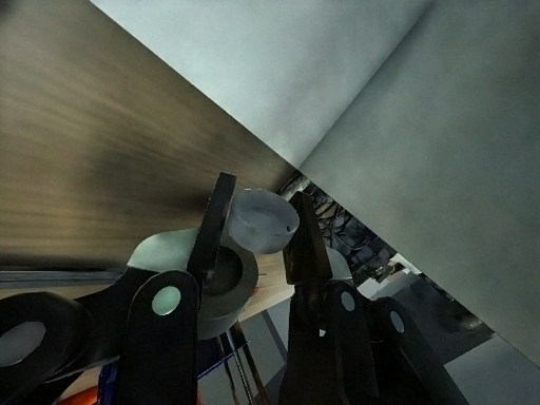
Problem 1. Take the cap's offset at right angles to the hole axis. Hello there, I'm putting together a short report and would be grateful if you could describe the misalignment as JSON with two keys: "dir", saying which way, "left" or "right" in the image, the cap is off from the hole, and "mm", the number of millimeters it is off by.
{"dir": "right", "mm": 13}
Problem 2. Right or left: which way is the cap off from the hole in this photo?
It's off to the right.
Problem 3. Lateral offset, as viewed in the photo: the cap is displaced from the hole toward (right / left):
Right
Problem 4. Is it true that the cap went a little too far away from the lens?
Yes
